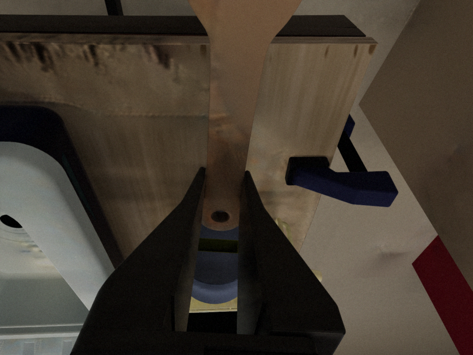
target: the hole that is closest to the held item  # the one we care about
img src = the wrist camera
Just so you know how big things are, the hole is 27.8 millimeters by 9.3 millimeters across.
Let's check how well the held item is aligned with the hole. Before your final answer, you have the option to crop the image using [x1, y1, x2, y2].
[130, 50, 370, 290]
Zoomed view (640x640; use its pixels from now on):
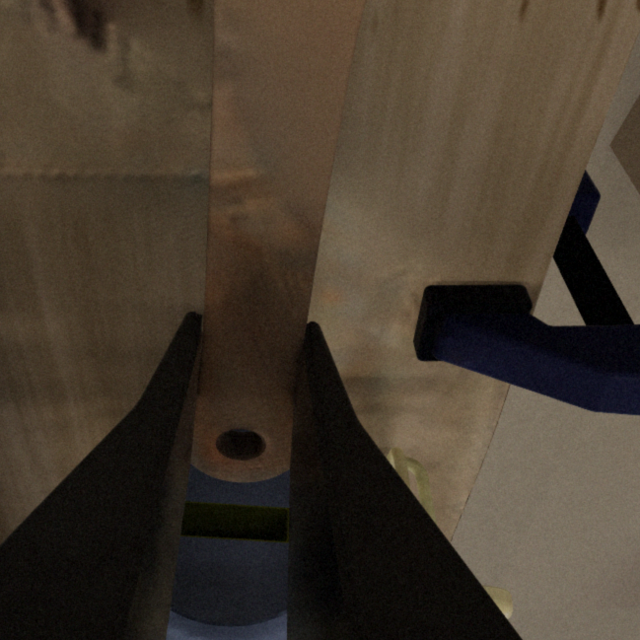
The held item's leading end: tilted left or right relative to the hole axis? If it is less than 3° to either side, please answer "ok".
ok
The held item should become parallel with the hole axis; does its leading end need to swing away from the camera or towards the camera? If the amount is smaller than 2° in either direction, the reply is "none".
none
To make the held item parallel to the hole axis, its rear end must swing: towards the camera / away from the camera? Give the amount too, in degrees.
Towards, 1°
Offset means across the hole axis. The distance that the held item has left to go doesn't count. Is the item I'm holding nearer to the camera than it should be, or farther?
It's nearer than it should be.
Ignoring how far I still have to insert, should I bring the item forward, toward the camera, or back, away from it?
I should bring it back.
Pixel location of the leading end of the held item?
(238, 469)
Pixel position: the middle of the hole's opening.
(231, 521)
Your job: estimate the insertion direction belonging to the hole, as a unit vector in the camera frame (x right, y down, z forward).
[-0.09, 0.71, 0.70]
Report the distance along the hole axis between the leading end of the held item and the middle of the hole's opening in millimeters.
30 mm
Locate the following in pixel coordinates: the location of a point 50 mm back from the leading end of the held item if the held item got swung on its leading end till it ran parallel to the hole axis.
(253, 294)
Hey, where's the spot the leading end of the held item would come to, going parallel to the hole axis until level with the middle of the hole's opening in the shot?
(231, 543)
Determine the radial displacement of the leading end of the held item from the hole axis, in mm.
6 mm
